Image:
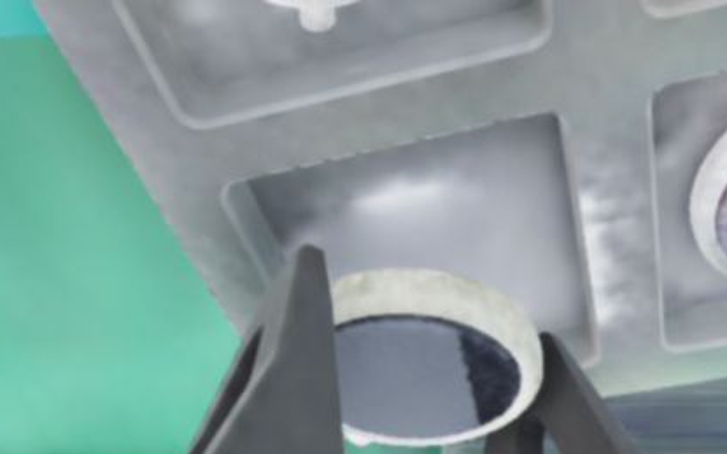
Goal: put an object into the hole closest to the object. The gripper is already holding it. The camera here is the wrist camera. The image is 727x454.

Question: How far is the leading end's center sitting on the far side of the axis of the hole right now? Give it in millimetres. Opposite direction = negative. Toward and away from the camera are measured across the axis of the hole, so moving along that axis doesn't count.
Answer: -5.3

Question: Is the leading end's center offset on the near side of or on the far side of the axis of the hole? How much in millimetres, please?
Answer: near side, 5.3 mm

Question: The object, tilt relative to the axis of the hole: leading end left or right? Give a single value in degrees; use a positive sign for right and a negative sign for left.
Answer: 3

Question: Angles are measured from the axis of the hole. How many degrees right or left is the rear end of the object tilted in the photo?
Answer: 3° left.

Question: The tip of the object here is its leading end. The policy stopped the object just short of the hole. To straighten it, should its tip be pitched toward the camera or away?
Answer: Its tip should be pitched away from the camera.

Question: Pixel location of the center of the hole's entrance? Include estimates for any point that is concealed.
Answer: (429, 286)

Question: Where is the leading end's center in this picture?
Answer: (410, 346)

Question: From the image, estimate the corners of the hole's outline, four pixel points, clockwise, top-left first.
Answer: (214, 186), (564, 107), (601, 365), (335, 410)

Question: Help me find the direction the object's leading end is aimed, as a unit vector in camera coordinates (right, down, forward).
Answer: [0.04, -0.81, 0.59]

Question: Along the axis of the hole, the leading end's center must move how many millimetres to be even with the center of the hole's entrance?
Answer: 21.1 mm

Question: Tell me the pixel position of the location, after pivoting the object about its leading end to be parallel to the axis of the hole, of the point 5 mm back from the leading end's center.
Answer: (410, 367)

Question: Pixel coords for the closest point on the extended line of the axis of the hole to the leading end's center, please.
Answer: (430, 366)

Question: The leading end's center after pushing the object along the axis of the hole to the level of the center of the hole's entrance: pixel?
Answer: (411, 266)
